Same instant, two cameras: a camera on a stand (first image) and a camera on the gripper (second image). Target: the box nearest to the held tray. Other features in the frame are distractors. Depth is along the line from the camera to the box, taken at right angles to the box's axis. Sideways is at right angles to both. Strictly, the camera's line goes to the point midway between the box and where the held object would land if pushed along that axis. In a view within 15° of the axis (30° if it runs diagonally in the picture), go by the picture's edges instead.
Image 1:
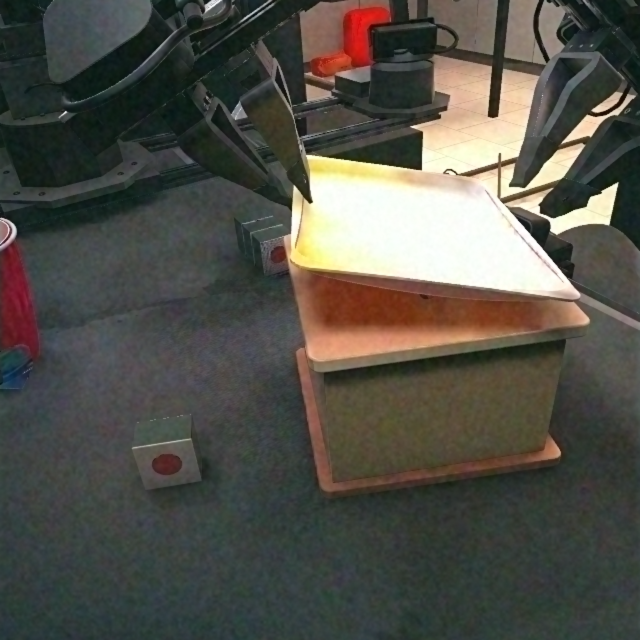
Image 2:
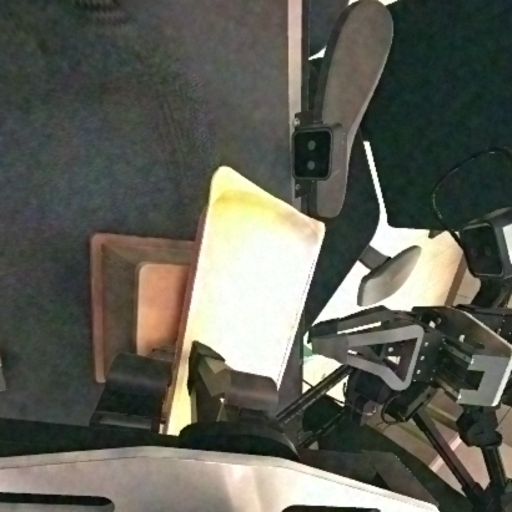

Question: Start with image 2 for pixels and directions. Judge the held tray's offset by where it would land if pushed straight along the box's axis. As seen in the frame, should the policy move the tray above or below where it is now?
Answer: Below

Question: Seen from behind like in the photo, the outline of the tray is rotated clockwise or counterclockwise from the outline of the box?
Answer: clockwise

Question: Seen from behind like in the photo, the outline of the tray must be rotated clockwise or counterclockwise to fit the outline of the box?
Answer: counterclockwise

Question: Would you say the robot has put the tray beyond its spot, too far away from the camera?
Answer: No

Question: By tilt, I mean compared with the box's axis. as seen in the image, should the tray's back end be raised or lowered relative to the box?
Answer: it should be lowered.

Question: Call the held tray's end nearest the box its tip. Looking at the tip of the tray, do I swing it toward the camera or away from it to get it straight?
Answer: Away

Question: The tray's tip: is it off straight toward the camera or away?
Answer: Toward, by 8°.

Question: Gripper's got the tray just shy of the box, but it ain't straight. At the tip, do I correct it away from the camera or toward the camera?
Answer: Away
